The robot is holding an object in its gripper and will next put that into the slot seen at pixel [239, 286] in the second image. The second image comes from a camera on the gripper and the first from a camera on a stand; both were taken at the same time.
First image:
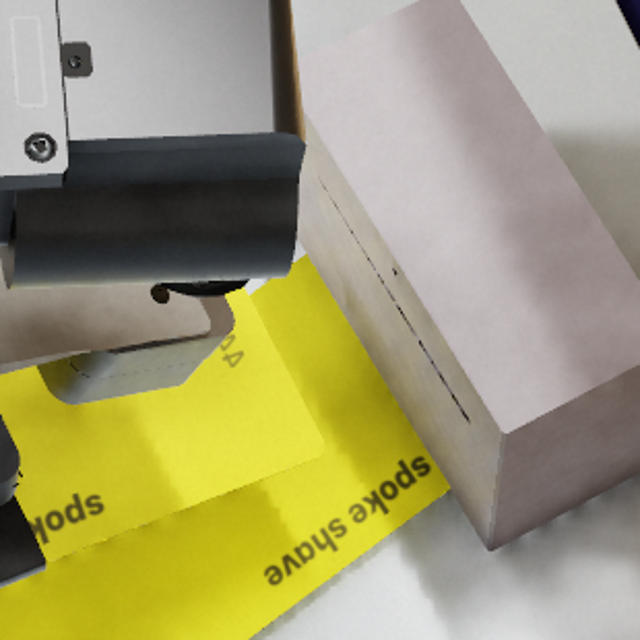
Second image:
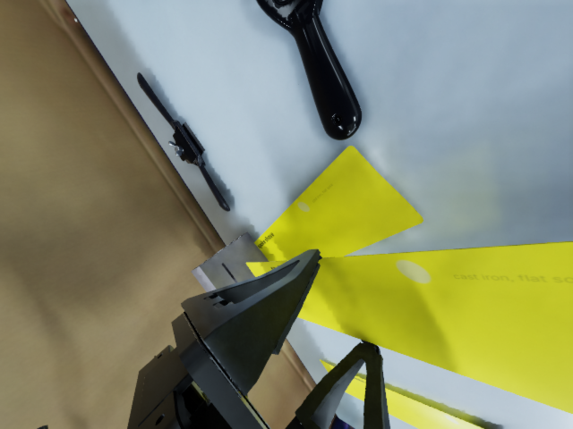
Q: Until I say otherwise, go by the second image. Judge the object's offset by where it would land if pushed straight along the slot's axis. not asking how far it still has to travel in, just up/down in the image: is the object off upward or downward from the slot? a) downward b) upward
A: a
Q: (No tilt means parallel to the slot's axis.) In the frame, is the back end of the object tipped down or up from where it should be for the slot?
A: down
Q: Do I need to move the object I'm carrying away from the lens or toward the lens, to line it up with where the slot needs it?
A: I need to move it toward the lens.
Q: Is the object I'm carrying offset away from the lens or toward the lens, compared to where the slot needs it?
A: It's offset away from the lens.
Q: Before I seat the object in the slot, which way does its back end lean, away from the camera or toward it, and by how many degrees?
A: Toward the camera, by 4 degrees.
